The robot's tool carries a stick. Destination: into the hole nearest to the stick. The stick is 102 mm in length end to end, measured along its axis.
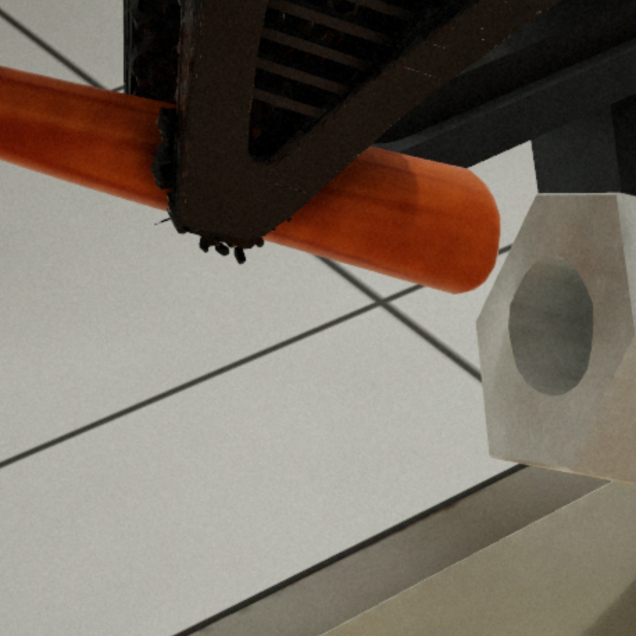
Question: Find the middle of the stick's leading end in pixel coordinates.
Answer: [476, 236]
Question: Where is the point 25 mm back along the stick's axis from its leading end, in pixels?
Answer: [344, 202]
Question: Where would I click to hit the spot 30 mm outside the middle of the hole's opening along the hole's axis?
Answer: [395, 294]
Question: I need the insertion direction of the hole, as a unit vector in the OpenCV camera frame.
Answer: [0.86, 0.18, 0.48]
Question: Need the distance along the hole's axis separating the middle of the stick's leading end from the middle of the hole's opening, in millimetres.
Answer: 16
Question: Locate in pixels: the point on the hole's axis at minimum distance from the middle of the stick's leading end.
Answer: [469, 310]
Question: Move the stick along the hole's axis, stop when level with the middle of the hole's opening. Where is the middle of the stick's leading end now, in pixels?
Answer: [557, 255]
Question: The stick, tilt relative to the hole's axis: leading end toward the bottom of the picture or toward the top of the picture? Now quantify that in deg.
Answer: 1 degree down
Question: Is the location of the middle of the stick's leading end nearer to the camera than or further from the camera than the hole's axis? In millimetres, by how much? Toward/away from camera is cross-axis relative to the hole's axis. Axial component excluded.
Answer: 3 mm further
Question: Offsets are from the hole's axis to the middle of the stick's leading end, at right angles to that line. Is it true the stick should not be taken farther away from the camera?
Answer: Yes
